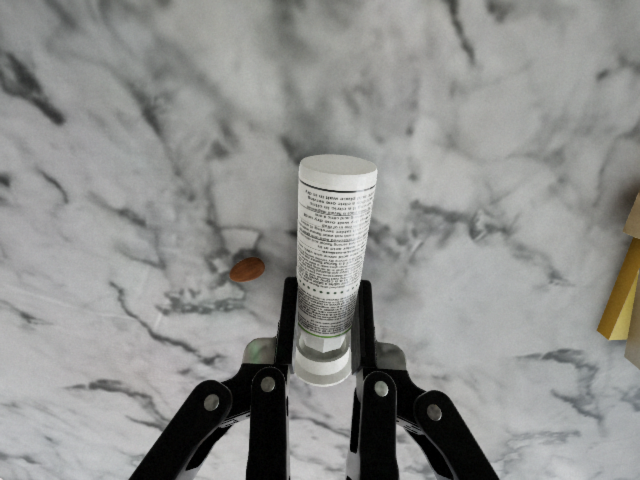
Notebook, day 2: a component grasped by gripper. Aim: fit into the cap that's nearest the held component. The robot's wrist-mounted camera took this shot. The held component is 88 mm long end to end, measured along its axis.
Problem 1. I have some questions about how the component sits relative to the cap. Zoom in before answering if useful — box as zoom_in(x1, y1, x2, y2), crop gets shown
zoom_in(190, 170, 460, 440)
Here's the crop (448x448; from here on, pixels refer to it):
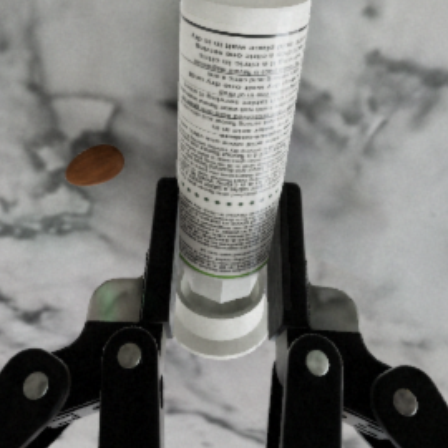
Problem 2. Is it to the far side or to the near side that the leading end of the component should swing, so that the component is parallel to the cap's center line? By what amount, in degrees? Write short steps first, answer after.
Leading end at (221, 271)
50 mm back along its center line: (233, 135)
If it were straight, that would be at (227, 126)
The difference has a component of 8.3 px to the near side
At about 1.62 px/mm, that's 8.3 / 1.62 = 5.1 mm
Its back end leans asin(5.1 / 50) = 6° that way, so its leading end points to the far side
Answer: near side, 6°
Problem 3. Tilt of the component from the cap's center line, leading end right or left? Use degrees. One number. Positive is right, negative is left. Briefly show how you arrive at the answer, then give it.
Leading end at (221, 271)
50 mm back along its center line: (233, 135)
If it were straight, that would be at (227, 126)
The difference has a component of 6.8 px right
At about 3.78 px/mm, that's 6.8 / 3.78 = 1.8 mm
Its back end leans asin(1.8 / 50) = 2° that way, so its leading end points left
Answer: -2
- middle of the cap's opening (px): (220, 284)
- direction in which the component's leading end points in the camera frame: [-0.06, 0.87, 0.49]
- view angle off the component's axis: 42°
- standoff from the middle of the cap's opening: 7.2 mm
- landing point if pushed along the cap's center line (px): (220, 289)
